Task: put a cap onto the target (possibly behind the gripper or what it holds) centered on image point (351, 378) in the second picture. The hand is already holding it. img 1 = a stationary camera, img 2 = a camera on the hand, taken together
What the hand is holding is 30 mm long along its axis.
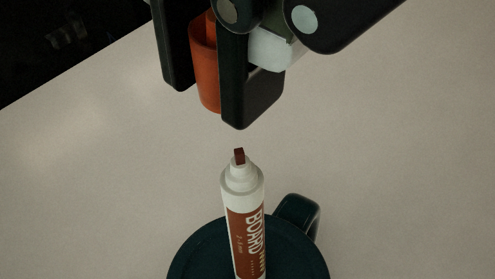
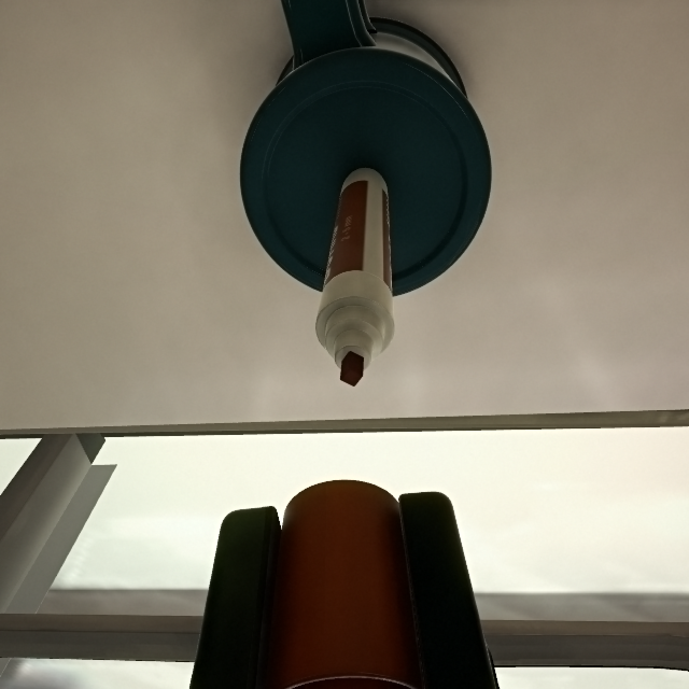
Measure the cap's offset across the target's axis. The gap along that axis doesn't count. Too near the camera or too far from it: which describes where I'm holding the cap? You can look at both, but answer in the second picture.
Too far from it.

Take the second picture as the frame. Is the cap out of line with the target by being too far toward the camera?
No

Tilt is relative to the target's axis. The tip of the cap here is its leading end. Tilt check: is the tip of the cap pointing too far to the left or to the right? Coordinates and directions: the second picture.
left

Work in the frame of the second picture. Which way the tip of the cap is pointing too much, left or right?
It points too much to the left.

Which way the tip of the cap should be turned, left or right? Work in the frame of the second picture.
It should be turned to the right.
